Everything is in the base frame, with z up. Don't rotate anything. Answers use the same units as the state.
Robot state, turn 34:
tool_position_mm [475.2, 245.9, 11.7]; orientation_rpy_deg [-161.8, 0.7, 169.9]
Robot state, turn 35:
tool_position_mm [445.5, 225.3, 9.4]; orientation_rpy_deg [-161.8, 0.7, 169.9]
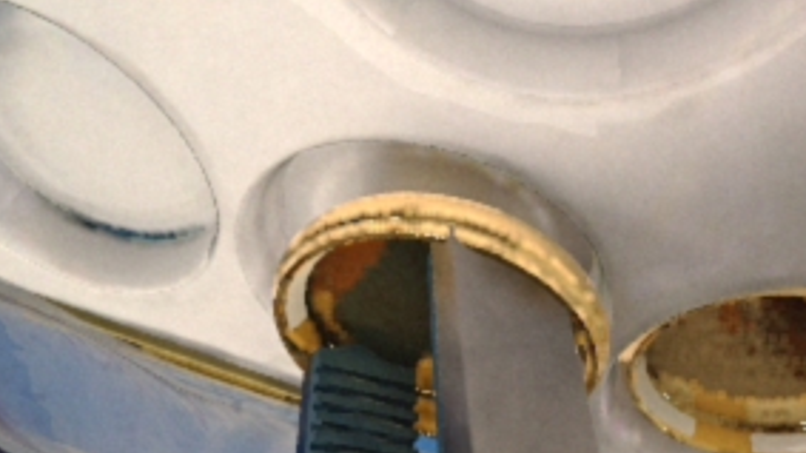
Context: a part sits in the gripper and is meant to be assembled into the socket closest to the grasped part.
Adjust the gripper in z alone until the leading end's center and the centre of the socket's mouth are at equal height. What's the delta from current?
[0.0, 0.0, -9.8]
